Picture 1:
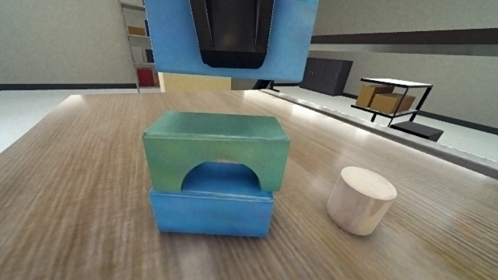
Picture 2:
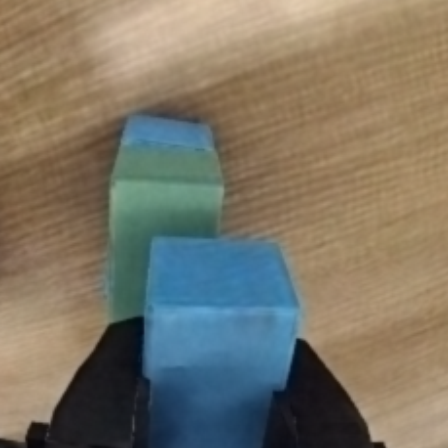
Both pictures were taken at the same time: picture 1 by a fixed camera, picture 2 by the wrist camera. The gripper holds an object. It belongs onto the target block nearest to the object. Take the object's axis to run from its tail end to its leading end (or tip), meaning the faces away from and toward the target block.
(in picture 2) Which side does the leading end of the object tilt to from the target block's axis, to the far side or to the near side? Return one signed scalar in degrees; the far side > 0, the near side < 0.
0

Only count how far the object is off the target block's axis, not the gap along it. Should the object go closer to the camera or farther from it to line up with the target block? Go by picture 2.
Closer

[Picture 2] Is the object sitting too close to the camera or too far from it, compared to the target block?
Too far

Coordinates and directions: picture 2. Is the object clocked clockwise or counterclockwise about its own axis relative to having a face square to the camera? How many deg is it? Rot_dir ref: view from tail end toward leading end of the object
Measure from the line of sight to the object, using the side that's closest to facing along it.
6° clockwise
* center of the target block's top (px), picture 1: x=221, y=122
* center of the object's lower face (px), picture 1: x=232, y=73
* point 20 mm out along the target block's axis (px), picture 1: x=222, y=79
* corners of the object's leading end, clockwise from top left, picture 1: x=154, y=72, x=176, y=66, x=284, y=74, x=302, y=82
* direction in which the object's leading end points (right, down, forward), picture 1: [-0.08, 0.88, 0.46]
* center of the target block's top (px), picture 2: x=160, y=284
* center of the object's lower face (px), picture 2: x=204, y=345
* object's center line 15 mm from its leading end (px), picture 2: x=205, y=384
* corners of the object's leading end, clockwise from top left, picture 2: x=152, y=232, x=280, y=241, x=245, y=433, x=142, y=427
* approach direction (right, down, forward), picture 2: [0.02, -0.37, 0.93]
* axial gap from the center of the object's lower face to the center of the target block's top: 21.5 mm
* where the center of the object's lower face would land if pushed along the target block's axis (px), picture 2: x=203, y=300
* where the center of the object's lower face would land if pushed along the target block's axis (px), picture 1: x=230, y=114
